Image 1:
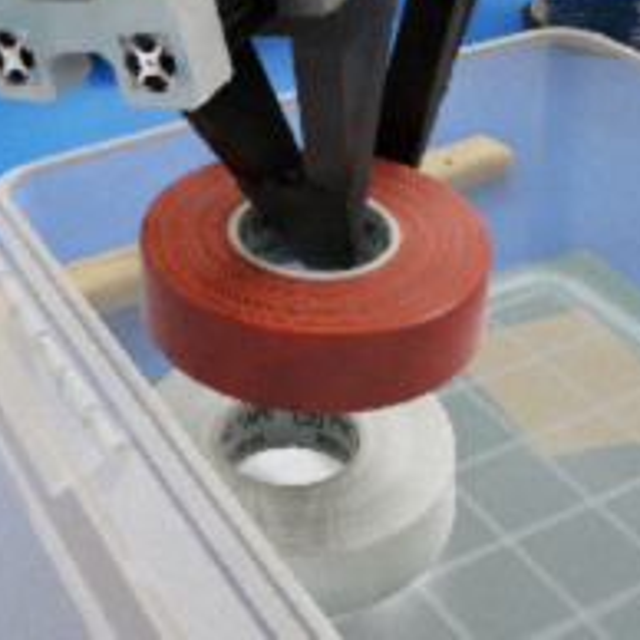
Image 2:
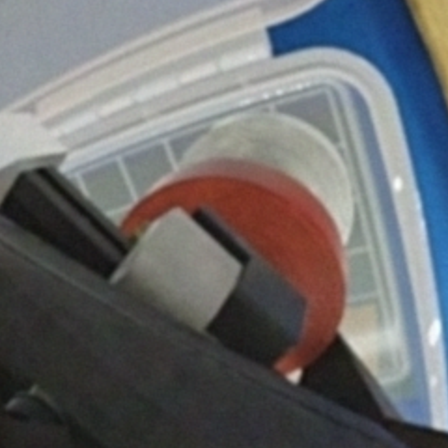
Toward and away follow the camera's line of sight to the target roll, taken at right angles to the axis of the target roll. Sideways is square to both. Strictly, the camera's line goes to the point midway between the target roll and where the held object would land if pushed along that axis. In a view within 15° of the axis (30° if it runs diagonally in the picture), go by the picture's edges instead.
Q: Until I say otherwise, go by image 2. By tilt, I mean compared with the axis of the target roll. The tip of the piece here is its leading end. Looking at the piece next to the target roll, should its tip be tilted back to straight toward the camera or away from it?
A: Its tip should be tilted back away from the camera.
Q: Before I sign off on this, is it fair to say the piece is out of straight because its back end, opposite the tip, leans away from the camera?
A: Yes
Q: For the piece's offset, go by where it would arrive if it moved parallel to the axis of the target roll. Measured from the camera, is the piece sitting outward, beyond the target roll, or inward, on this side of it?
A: Outward
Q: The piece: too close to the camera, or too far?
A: Too far
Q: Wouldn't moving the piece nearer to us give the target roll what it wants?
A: Yes
